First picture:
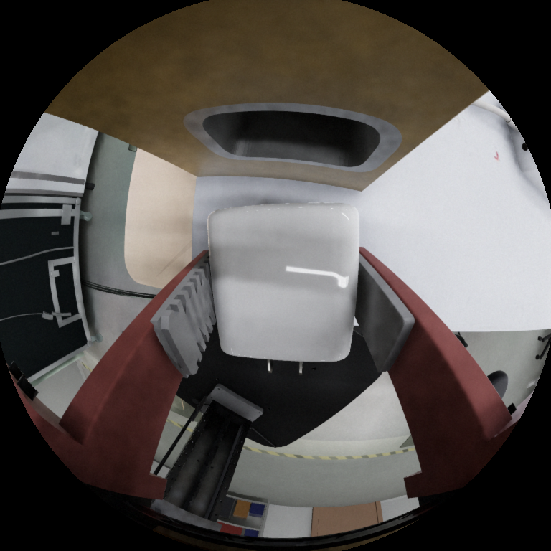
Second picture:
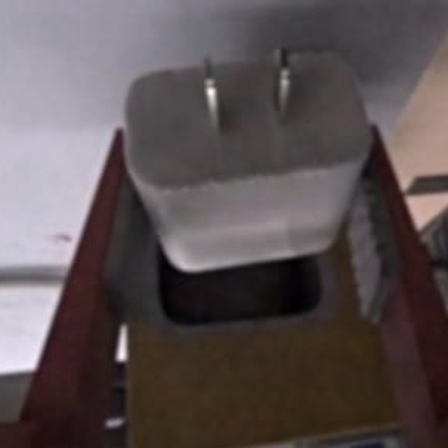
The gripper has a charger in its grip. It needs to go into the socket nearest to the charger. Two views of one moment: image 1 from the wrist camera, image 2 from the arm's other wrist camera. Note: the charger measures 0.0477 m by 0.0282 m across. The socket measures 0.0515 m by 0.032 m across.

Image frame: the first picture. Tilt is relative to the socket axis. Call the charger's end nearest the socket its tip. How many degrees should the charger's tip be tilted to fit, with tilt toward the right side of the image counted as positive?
10°
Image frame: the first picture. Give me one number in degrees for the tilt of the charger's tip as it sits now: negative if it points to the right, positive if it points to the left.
+10°
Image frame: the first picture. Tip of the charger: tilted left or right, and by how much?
Left by 10°
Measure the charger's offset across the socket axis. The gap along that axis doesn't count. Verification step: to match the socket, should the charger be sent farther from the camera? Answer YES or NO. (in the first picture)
NO
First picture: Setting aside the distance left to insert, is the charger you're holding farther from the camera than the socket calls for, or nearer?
Farther
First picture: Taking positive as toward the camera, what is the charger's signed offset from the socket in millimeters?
-8 mm
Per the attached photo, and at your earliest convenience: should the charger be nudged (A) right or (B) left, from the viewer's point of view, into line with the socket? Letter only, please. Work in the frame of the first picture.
B
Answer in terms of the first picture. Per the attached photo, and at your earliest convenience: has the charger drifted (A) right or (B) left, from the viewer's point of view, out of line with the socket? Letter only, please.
A
